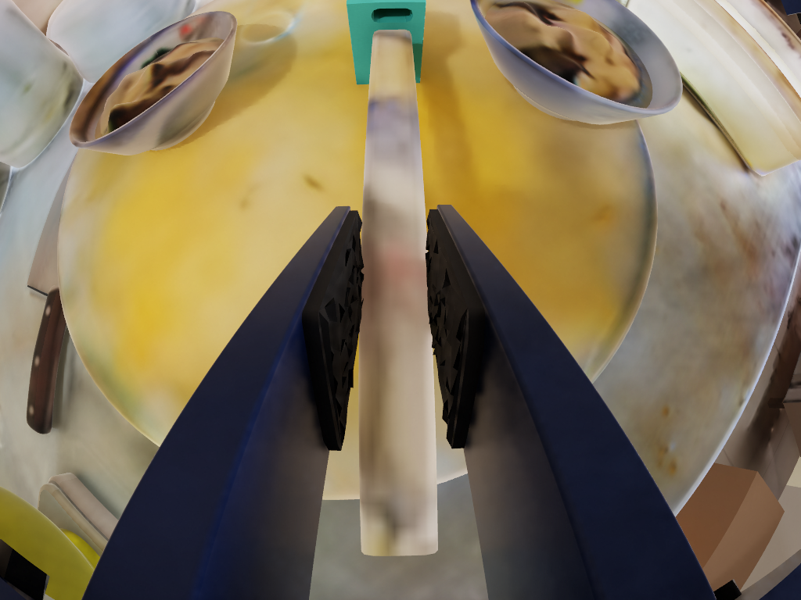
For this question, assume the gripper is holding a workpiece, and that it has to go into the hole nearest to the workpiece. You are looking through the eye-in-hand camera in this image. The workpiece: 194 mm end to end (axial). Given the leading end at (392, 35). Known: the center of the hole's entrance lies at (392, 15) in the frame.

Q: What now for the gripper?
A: Tilt the workpiece's rear end 8 degrees farther from the camera, pivoting on its leading end. Move the workpiece 3 mm closer to the camera. Then push it straight in.
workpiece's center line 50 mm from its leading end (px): (392, 94)
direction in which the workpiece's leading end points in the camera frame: [-0.02, -0.94, 0.34]
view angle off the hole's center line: 33 degrees
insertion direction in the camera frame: [-0.03, -0.98, 0.20]
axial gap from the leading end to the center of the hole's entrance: 15 mm
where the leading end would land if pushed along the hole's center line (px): (391, 19)
